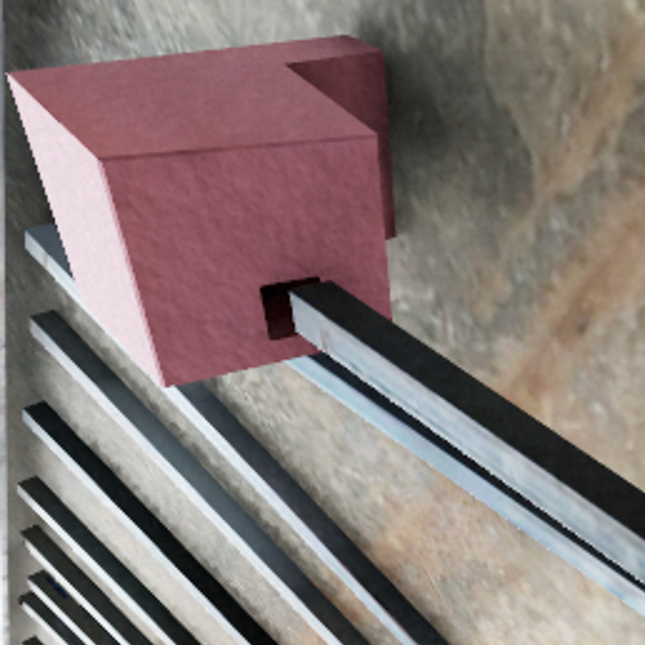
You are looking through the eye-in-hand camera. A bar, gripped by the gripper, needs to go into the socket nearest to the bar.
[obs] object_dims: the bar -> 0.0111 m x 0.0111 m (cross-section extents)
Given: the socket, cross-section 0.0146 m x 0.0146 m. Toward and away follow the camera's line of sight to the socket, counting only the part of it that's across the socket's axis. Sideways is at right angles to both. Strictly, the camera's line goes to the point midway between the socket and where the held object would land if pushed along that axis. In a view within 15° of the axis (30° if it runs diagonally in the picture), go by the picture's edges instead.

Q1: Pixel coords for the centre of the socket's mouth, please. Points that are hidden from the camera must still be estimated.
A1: (294, 308)

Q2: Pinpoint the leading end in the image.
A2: (313, 305)

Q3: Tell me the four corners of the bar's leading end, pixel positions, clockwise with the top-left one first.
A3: (287, 288), (331, 278), (337, 321), (295, 332)

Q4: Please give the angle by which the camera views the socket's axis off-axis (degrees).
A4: 37°

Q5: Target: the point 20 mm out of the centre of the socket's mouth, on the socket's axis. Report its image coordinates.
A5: (338, 348)

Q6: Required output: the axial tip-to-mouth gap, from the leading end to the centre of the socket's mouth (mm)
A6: 7.1 mm

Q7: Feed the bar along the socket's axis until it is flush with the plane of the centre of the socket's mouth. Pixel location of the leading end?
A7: (298, 291)

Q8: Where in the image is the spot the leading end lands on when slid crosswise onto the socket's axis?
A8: (309, 322)

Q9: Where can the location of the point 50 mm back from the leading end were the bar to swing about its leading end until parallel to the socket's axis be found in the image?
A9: (431, 412)

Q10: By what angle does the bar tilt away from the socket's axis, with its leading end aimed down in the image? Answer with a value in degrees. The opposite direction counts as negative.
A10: 5

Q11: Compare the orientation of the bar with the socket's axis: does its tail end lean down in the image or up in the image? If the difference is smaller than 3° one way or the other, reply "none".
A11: up

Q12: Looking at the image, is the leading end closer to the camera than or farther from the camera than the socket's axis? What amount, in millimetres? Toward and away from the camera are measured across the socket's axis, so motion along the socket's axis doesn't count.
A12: closer, 2.6 mm

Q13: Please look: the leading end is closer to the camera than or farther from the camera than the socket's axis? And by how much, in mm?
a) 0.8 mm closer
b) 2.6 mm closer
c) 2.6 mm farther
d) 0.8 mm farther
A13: b

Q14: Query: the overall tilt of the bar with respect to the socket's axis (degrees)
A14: 5°

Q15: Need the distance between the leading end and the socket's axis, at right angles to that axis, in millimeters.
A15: 4.4 mm
